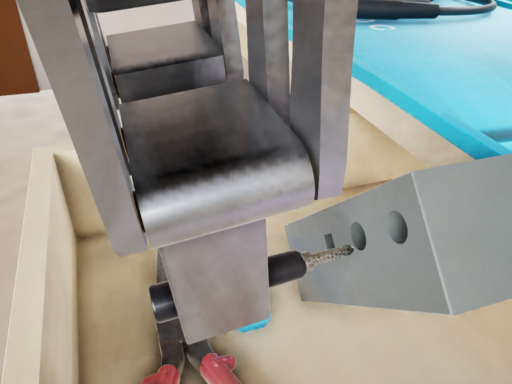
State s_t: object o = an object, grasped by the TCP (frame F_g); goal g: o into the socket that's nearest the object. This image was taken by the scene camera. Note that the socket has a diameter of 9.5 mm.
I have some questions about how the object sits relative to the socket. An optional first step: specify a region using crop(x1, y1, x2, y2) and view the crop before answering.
crop(260, 150, 430, 320)
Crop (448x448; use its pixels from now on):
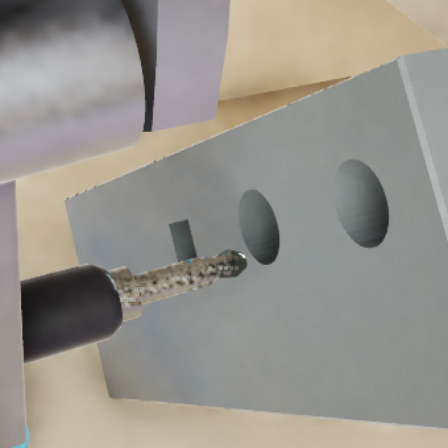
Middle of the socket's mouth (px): (258, 227)
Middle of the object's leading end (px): (244, 259)
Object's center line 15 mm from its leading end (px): (126, 292)
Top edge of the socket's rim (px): (248, 189)
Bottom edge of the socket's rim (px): (268, 265)
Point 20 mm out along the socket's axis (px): (110, 259)
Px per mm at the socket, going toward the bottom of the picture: 8.2
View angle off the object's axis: 66°
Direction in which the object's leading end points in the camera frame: [0.95, -0.22, 0.23]
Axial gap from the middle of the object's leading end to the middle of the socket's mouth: 5.8 mm
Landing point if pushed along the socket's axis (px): (287, 250)
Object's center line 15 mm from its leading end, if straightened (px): (127, 286)

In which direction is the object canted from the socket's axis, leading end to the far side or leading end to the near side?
Near side

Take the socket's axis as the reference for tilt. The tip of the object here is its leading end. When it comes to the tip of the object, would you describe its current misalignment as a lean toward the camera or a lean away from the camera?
Toward

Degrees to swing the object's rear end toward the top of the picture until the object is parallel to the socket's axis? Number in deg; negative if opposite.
+3

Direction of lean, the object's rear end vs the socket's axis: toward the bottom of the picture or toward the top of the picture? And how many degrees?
3° down

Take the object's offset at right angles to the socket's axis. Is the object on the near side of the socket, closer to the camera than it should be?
Yes

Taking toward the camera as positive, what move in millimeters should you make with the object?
-5.4 mm
